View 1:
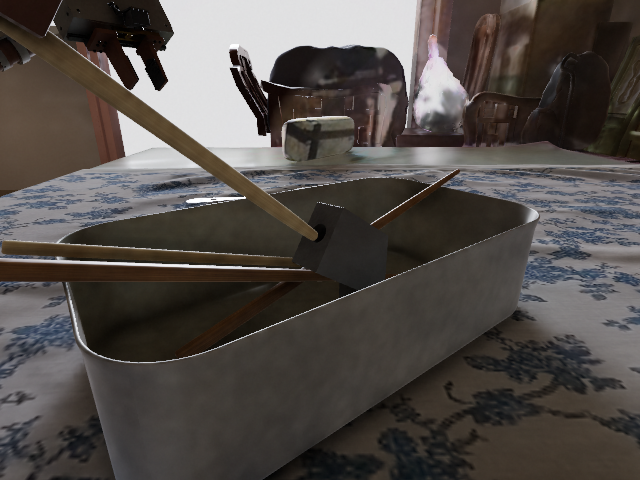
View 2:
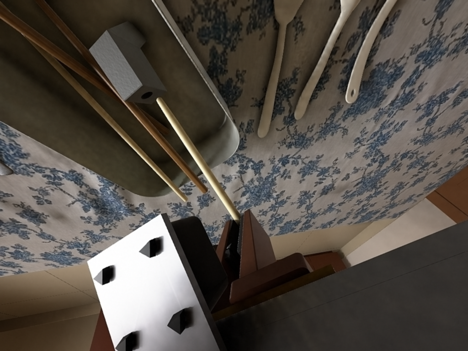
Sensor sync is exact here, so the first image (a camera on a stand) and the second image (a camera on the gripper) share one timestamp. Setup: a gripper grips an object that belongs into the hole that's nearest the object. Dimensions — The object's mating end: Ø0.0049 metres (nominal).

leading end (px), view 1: (314, 236)
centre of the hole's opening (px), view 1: (318, 233)
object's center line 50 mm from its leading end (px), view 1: (211, 162)
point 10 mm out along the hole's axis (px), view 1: (300, 223)
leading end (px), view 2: (158, 98)
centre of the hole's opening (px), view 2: (146, 95)
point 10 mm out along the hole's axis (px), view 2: (156, 109)
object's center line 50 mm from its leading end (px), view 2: (201, 162)
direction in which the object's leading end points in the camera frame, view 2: [-0.55, -0.83, -0.07]
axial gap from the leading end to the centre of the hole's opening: 5 mm
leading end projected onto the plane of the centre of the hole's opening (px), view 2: (154, 91)
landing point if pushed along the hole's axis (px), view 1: (323, 241)
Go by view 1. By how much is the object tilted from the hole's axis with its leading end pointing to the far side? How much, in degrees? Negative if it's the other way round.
3
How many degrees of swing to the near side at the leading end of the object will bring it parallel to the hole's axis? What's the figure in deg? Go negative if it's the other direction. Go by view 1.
3
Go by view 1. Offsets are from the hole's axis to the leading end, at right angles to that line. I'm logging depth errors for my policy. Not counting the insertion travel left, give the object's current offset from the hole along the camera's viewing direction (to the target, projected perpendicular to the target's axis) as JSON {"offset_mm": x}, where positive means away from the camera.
{"offset_mm": -5}
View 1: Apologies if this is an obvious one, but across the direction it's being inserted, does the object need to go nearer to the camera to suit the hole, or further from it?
further
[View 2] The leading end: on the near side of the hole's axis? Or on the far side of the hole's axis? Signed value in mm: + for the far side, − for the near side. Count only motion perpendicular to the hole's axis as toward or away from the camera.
0
